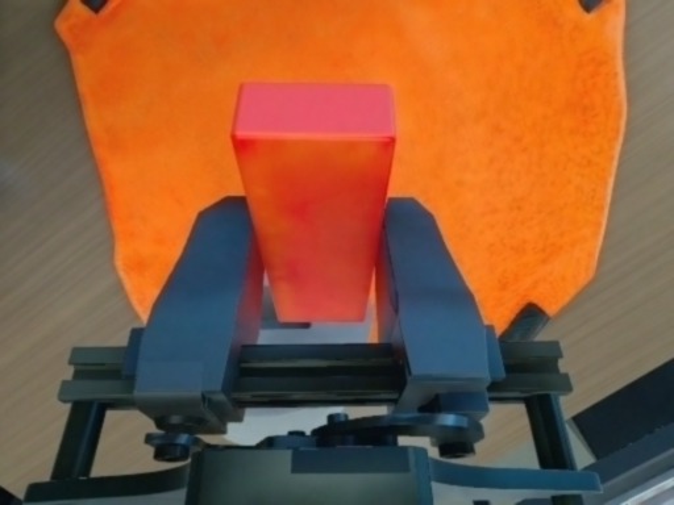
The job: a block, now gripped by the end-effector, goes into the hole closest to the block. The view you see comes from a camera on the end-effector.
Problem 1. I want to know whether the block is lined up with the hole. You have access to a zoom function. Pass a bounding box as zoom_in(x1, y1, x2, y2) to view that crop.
zoom_in(100, 0, 510, 410)
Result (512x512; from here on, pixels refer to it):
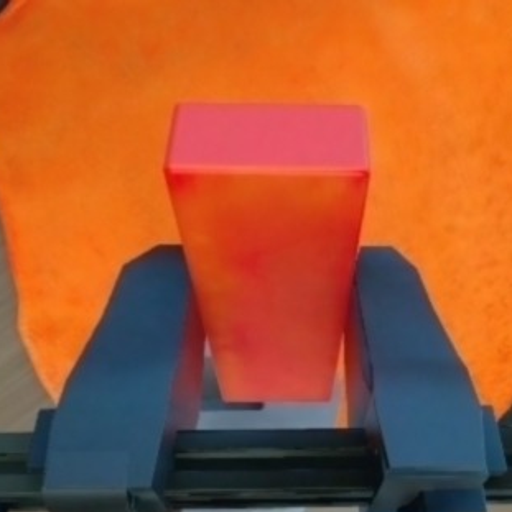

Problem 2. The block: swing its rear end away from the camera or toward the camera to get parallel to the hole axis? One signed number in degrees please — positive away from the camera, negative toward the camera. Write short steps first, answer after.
If it were straight, the block would be seen about 28° from end-on
It's seen about 24° from end-on
Its rear end leans 28 - 24 = 4° toward the camera, so its leading end points away from the camera
Answer: +4

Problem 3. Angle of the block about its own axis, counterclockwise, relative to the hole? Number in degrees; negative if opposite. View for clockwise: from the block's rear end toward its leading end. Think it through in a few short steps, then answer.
Across its leading end, its midline runs from (224, 378) to (331, 379)
Matched to the hole, that would run from (224, 381) to (330, 376)
So it's rolled about 4° clockwise
Answer: -4

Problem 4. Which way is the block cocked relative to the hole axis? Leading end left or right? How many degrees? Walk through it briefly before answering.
Leading end at (277, 378)
50 mm back along its center line: (273, 275)
If it were straight, that would be at (289, 262)
The difference has a component of 16.1 px left
At about 4.97 px/mm, that's 16.1 / 4.97 = 3.2 mm
Its rear end leans asin(3.2 / 50) = 4° that way, so its leading end points right
Answer: right, 4°

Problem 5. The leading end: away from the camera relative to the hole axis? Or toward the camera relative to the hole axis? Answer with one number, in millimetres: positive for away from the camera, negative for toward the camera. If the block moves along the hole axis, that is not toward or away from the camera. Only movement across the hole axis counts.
-8.9

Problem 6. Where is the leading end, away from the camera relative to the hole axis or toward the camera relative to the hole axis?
toward

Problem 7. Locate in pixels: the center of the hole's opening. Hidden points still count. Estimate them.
(208, 382)

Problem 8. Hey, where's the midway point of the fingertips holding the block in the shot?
(273, 266)

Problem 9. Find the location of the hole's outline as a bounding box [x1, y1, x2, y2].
[150, 355, 264, 412]

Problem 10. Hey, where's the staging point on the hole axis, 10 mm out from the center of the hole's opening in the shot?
(206, 367)

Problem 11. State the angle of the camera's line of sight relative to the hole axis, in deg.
28°

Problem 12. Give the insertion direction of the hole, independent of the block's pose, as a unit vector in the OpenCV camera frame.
[-0.07, 0.56, 0.82]

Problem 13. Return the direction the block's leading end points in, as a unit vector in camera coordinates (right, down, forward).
[-0.01, 0.51, 0.86]

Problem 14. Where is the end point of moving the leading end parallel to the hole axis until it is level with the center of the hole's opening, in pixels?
(274, 407)
